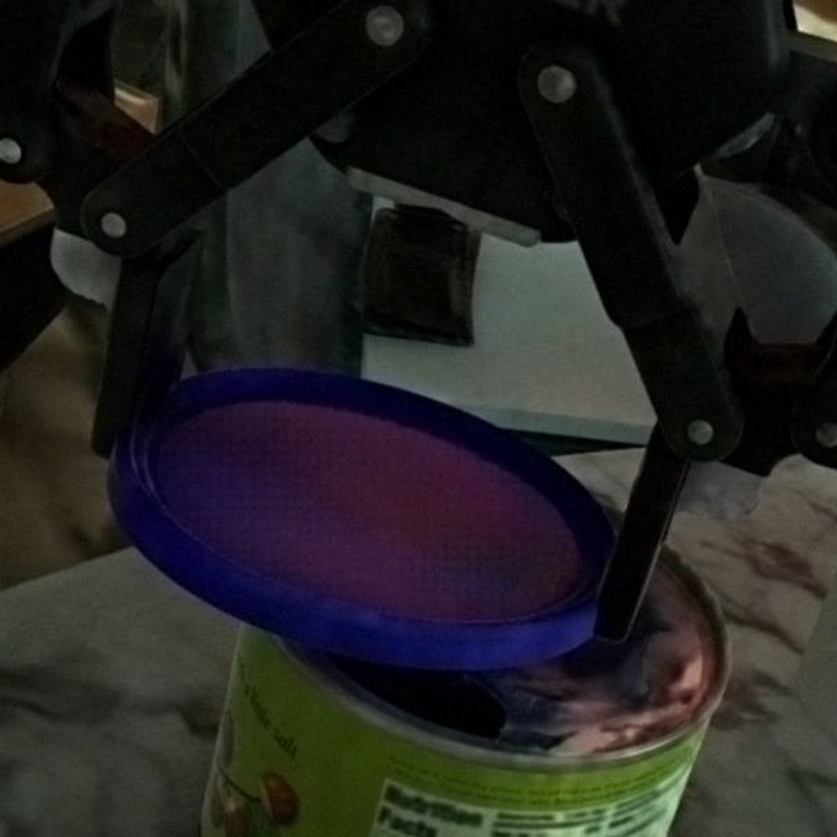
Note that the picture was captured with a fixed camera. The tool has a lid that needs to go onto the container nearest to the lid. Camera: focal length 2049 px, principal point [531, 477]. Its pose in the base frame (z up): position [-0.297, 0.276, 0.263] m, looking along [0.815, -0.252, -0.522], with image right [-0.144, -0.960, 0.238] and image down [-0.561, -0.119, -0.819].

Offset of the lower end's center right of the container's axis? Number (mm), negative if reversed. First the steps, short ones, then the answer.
Lower end at [365, 526], container at [496, 594]
Gap along the axis ≈ 8.5 mm
Pushed straight on, it lands at [355, 566]
Its miss has a component of 143.0 px left
Scale that way ≈ 5.9 px/mm
Offset = 143.0 / 5.9 = 24.2 mm
So: -24.2
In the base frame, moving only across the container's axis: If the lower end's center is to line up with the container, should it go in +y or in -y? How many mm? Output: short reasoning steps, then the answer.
Move right ≈ 24.2 mm, along [-0.25, -0.97, 0.00]
Move away from the camera ≈ 2.7 mm, along [0.97, -0.25, 0.00]
y: 24.2 × -0.97 + 2.7 × -0.25 = -24.1 mm
So: 24.1 mm -y
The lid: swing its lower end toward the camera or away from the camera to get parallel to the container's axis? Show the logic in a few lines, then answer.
If it were straight, the lid would be seen about 56° from end-on
It's seen about 63° from end-on
Its tail end leans 63 - 56 = 7° away from the camera, so its lower end points toward the camera
So: away
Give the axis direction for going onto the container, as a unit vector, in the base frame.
[0.00, 0.00, -1.00]
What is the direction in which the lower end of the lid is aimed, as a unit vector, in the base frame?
[-0.11, 0.06, -0.99]
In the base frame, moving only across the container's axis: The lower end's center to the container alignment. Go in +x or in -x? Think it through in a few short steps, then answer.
Move right ≈ 24.2 mm, along [-0.25, -0.97, 0.00]
Move away from the camera ≈ 2.7 mm, along [0.97, -0.25, 0.00]
x: 24.2 × -0.25 + 2.7 × 0.97 = -3.4 mm
So: -x
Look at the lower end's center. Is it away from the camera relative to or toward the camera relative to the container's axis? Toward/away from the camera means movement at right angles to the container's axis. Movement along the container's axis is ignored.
toward
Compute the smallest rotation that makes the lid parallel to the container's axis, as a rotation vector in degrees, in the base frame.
[-4, -6, 0]
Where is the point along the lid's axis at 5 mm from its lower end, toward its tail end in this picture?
[373, 500]
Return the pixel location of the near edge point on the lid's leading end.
[322, 654]
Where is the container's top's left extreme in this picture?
[255, 530]
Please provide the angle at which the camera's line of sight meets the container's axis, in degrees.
55
